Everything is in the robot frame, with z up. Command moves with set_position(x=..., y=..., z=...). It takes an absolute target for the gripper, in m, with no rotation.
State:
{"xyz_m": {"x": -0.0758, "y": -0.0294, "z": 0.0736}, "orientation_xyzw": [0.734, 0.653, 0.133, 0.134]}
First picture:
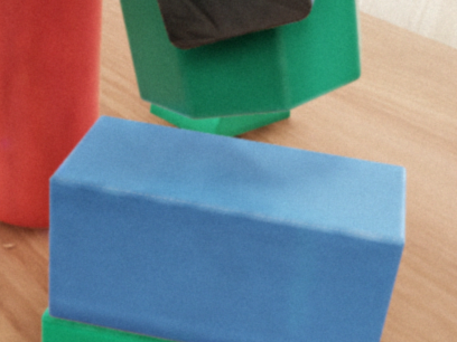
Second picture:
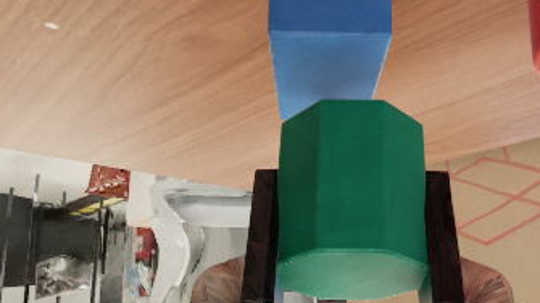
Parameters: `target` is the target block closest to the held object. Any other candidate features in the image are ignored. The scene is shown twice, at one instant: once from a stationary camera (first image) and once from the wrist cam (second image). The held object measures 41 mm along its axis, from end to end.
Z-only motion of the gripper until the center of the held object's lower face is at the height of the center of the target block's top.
set_position(x=-0.0758, y=-0.0294, z=0.0582)
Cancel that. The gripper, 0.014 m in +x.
set_position(x=-0.0618, y=-0.0294, z=0.0736)
